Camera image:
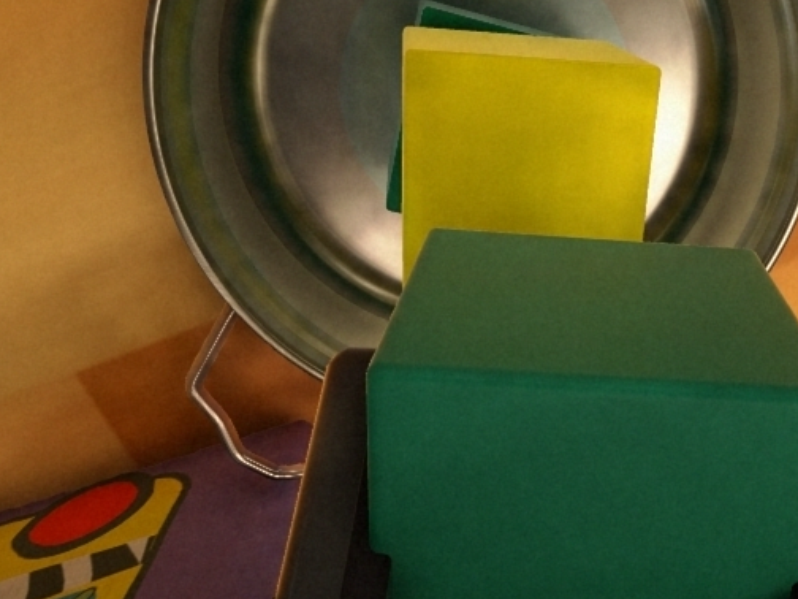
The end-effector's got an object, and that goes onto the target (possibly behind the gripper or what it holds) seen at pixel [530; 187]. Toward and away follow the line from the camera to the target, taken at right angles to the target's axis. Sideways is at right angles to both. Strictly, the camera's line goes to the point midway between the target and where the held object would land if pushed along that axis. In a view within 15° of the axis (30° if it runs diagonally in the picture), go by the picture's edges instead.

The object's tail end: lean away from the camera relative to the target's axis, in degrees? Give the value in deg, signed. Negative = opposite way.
-3.8

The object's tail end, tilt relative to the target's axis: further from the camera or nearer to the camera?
Nearer
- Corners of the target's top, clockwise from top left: (403, 47), (665, 66), (637, 306), (401, 303)
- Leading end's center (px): (581, 383)
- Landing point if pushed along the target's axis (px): (539, 284)
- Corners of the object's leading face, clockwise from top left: (428, 224), (756, 247), (712, 519), (425, 505)
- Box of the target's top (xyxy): [401, 47, 665, 306]

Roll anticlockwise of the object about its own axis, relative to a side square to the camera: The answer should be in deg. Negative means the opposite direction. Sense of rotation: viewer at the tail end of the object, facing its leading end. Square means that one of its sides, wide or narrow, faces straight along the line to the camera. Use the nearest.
-7.3
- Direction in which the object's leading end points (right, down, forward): [-0.03, -0.40, 0.91]
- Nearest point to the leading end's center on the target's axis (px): (572, 262)

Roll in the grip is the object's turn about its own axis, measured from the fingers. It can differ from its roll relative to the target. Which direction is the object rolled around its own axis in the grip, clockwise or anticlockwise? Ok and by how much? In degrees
Clockwise, 0.6°

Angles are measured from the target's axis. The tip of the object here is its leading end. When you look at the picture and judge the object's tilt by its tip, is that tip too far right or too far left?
The tip is too far right.

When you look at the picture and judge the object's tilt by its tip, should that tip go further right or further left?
The tip should go further left.

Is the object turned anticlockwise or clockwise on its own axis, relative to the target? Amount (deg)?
Anticlockwise, 0.4°
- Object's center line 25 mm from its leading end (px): (590, 542)

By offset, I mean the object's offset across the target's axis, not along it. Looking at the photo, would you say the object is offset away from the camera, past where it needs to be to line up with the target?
Yes

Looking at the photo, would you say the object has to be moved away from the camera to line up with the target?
No
